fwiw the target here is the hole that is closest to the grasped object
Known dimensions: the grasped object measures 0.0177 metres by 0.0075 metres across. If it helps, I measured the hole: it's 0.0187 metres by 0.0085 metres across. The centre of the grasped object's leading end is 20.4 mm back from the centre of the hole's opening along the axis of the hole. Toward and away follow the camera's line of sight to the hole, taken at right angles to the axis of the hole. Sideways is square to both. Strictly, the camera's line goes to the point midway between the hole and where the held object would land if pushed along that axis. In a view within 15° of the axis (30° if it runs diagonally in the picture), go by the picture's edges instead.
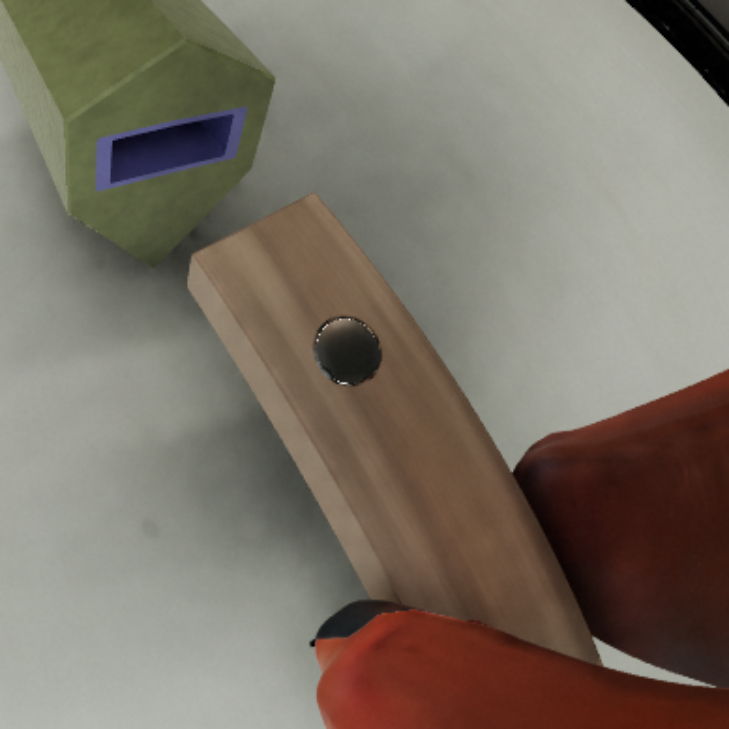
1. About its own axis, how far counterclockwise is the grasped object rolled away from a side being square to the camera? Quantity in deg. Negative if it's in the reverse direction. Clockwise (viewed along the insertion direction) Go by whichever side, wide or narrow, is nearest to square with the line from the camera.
-27
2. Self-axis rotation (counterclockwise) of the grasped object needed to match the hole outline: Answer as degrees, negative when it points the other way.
-6
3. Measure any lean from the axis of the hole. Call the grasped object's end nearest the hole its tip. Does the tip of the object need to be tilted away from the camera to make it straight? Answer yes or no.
yes
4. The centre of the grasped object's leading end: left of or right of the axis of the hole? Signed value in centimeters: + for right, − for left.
0.2
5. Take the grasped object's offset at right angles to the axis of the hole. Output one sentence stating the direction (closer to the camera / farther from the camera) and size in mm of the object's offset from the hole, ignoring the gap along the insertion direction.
The object is 4 mm closer to the camera.
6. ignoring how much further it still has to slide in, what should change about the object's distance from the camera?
make it farther
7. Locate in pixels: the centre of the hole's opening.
(172, 148)
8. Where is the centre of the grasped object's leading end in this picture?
(250, 237)
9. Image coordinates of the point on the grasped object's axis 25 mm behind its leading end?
(375, 419)
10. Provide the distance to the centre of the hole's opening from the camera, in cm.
8.3 cm
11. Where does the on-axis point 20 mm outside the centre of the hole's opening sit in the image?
(239, 257)
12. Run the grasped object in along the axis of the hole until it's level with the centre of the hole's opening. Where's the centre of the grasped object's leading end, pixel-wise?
(177, 124)
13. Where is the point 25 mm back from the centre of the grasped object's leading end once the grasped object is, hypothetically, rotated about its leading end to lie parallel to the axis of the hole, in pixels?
(357, 429)
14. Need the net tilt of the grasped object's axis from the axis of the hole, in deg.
7
